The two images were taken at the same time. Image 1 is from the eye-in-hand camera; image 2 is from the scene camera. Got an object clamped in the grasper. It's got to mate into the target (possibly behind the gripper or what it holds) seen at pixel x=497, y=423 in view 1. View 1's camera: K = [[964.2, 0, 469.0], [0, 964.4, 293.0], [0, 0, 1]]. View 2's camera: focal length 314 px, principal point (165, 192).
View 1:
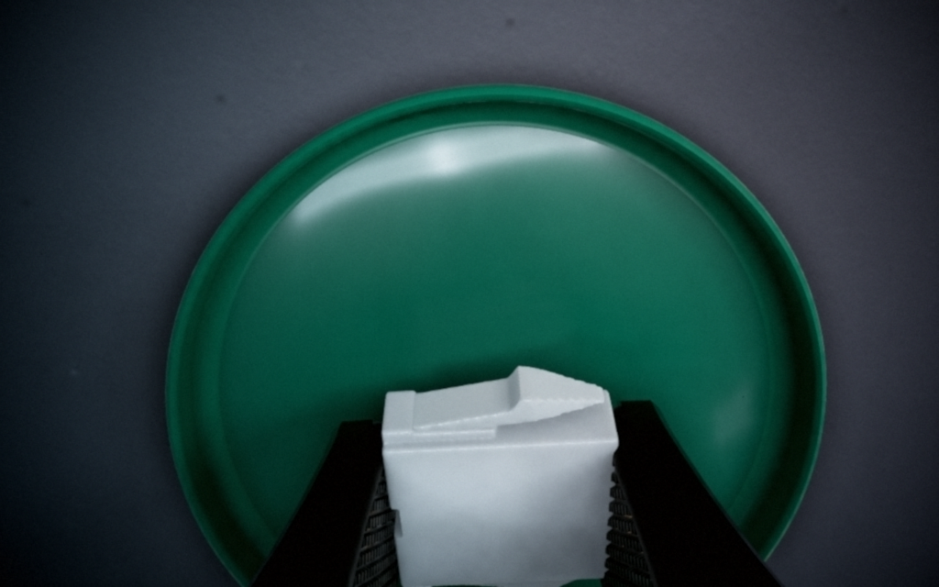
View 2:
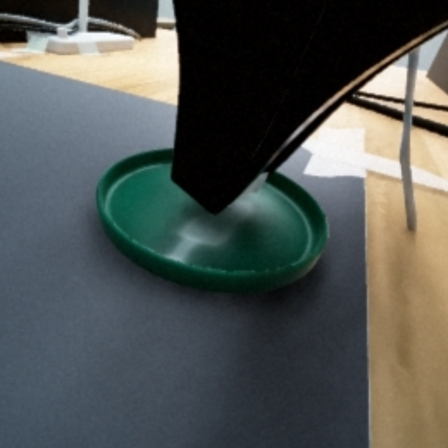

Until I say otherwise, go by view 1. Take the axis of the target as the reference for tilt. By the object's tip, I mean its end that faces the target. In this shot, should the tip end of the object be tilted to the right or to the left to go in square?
It should be tilted to the left.

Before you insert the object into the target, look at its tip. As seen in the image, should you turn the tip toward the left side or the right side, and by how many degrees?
The left side, 2 degrees

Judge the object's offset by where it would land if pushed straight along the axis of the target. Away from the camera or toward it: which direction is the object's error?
Away from the camera.

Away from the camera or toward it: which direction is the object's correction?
Toward the camera.

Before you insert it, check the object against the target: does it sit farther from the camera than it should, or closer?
Farther

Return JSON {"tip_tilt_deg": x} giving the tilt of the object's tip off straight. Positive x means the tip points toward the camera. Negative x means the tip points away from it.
{"tip_tilt_deg": 14}

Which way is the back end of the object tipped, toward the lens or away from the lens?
Away from the lens

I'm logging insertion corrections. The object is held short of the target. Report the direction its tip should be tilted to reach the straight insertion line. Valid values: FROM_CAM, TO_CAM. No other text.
FROM_CAM
